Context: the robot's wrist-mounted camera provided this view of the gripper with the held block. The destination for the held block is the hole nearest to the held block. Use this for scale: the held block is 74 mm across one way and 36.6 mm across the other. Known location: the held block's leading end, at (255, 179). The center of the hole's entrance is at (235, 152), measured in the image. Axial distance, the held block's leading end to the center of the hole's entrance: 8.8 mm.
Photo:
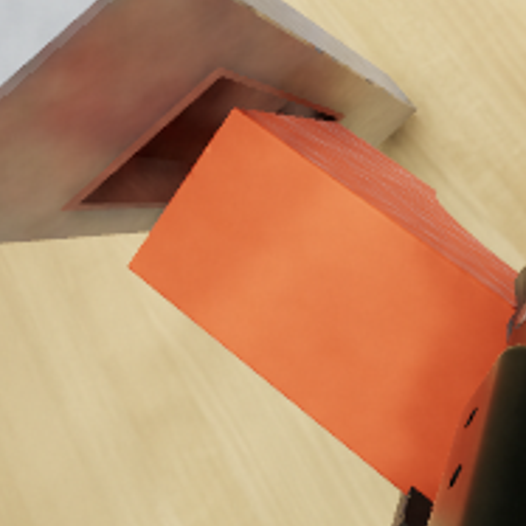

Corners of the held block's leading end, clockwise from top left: (234, 106), (338, 122), (268, 227), (125, 268)
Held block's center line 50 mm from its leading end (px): (424, 304)
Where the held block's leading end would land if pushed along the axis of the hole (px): (235, 151)
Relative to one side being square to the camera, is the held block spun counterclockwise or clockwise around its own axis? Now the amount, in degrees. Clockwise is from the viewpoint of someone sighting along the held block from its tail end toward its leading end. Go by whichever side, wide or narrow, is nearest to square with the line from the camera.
Counterclockwise, 14.5 deg
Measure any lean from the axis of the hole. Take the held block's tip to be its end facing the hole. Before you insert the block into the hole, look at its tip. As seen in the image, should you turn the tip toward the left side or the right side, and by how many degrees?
The right side, 15.4 degrees
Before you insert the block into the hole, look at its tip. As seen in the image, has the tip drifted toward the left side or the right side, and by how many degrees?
The left side, 15.4 degrees
